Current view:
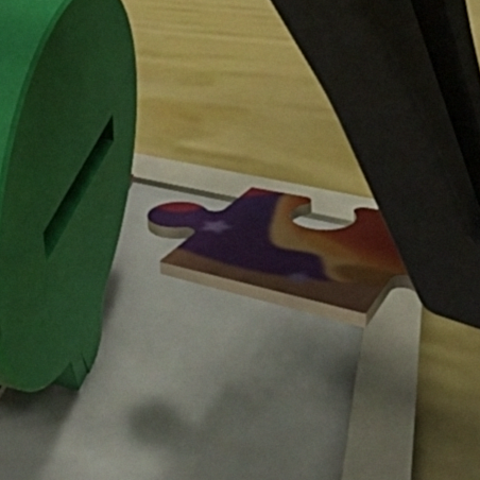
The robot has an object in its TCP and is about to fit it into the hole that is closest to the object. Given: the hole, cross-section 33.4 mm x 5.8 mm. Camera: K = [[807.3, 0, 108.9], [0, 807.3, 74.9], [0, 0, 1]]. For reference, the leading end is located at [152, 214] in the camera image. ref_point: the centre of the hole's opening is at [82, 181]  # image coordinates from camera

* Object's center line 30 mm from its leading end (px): [331, 252]
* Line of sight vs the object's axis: 59.2°
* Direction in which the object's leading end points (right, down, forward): [-0.81, -0.08, 0.58]
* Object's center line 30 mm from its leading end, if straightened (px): [342, 247]
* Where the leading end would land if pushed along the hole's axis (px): [84, 202]
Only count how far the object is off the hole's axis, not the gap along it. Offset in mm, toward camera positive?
-3 mm
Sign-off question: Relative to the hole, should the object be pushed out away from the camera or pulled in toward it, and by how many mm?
In toward the camera, 3 mm
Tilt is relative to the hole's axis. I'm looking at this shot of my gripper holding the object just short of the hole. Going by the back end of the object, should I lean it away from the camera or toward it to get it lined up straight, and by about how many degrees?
Away from the camera, 18.9°
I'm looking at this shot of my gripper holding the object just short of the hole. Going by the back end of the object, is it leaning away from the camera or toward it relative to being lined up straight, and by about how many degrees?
Toward the camera, 18.9°
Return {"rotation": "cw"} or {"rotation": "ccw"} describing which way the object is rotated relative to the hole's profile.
{"rotation": "cw"}
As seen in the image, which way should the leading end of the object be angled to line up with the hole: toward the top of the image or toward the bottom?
bottom
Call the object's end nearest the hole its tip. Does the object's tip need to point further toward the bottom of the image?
Yes
